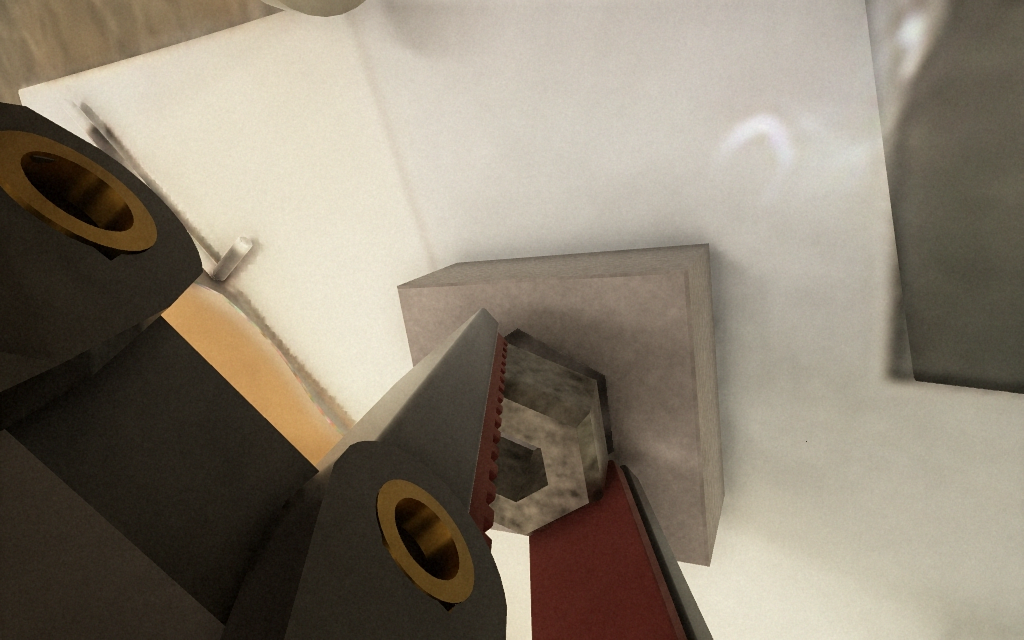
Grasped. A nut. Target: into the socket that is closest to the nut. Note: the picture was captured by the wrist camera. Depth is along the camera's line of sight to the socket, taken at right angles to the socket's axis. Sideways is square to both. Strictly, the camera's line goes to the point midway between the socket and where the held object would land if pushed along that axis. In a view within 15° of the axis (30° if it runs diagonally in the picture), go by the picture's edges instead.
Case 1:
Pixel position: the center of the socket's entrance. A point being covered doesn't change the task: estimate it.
(530, 417)

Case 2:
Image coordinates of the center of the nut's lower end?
(526, 418)

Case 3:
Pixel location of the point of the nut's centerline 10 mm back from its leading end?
(515, 448)

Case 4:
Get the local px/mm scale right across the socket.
4.7

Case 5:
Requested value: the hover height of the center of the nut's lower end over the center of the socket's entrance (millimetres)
8

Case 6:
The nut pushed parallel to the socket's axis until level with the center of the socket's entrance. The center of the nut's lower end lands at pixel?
(542, 402)

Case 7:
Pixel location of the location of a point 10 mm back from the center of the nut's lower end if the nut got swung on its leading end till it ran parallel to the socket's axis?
(504, 442)

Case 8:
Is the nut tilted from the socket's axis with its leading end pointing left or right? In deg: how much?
13° left

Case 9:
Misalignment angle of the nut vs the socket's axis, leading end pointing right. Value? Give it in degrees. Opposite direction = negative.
-13

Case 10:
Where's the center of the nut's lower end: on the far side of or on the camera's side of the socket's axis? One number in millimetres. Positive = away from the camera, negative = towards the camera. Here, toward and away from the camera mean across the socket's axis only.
-5
